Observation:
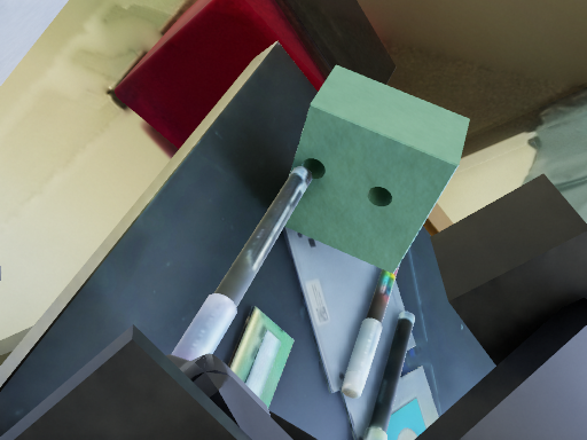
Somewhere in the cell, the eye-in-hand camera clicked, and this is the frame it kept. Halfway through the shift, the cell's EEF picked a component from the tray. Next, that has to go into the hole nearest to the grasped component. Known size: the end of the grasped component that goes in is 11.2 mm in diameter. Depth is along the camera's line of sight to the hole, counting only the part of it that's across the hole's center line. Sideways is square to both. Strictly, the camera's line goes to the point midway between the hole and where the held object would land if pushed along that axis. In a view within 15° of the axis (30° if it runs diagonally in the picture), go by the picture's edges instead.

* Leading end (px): [302, 174]
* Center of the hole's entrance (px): [313, 168]
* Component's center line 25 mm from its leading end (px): [285, 202]
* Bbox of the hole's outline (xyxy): [301, 158, 325, 178]
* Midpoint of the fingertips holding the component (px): [171, 376]
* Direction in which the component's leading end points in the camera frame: [0.34, -0.60, 0.73]
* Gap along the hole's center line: 3.1 mm
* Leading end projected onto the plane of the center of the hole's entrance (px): [304, 171]
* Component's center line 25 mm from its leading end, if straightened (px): [285, 204]
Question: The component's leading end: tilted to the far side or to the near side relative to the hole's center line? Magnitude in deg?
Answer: 3° to the far side
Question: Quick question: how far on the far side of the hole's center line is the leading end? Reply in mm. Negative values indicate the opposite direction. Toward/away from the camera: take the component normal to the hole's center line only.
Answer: 4.5
